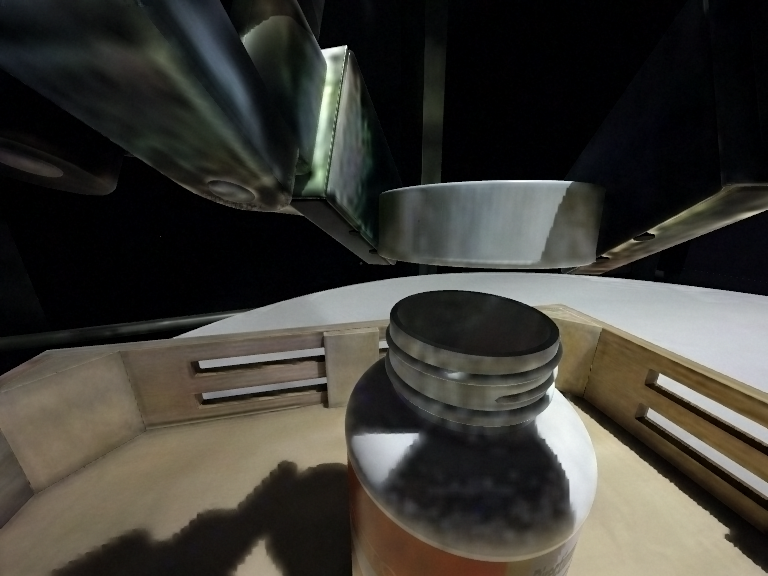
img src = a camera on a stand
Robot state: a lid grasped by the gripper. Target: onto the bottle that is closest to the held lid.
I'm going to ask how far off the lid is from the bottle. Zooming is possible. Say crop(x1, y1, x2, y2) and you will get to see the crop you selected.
crop(320, 120, 660, 460)
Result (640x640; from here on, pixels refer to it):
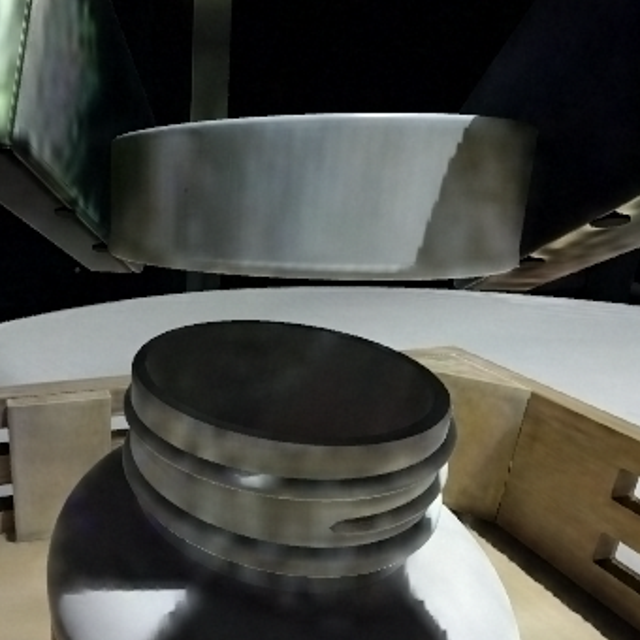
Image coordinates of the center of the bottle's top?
(279, 366)
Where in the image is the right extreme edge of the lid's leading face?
(505, 259)
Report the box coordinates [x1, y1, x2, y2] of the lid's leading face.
[108, 238, 518, 280]
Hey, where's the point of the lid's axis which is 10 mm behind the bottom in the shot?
(297, 156)
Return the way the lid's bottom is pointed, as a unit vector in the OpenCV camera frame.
[0.00, 0.97, 0.22]
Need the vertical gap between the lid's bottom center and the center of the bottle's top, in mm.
13
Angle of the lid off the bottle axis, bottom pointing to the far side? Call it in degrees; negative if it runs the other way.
-4.9
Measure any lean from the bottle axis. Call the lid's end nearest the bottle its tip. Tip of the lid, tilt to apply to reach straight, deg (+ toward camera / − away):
-4.9°
